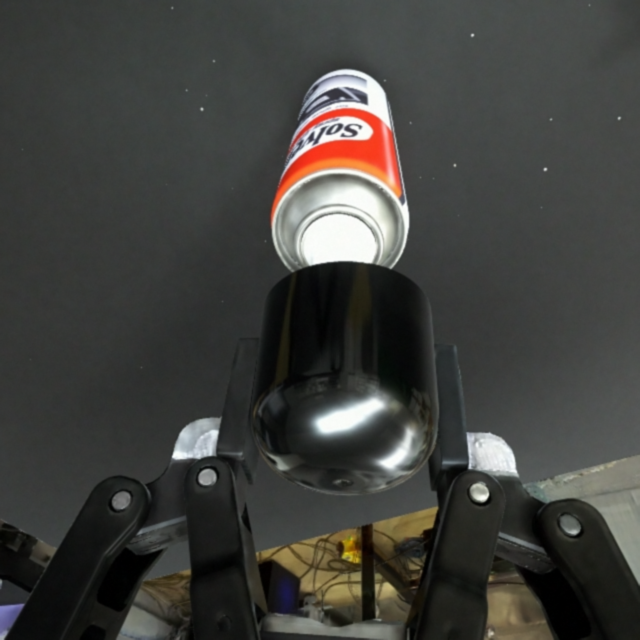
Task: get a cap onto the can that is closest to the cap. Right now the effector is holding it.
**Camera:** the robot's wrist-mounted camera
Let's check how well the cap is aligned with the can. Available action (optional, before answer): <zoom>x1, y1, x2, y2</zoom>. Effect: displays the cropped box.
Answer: <zoom>120, 190, 450, 520</zoom>
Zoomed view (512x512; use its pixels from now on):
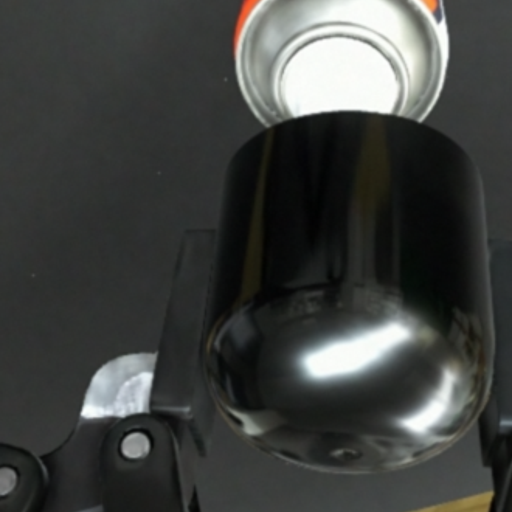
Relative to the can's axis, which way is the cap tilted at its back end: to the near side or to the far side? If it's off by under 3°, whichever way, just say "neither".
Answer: Far side
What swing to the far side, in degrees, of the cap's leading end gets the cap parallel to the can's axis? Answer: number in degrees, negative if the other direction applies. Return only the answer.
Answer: +13.7
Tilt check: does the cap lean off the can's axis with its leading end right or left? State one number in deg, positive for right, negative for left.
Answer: -0.7
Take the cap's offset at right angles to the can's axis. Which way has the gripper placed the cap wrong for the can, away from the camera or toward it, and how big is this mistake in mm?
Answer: Away from the camera, 7.4 mm.
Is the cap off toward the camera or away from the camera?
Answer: away from the camera
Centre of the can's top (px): [336, 123]
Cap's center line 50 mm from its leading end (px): [346, 439]
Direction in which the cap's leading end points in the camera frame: [0.05, -0.80, 0.60]
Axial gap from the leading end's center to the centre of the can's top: 1.65 cm
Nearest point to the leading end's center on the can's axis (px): [333, 169]
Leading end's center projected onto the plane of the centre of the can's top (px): [352, 152]
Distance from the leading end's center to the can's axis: 0.82 cm
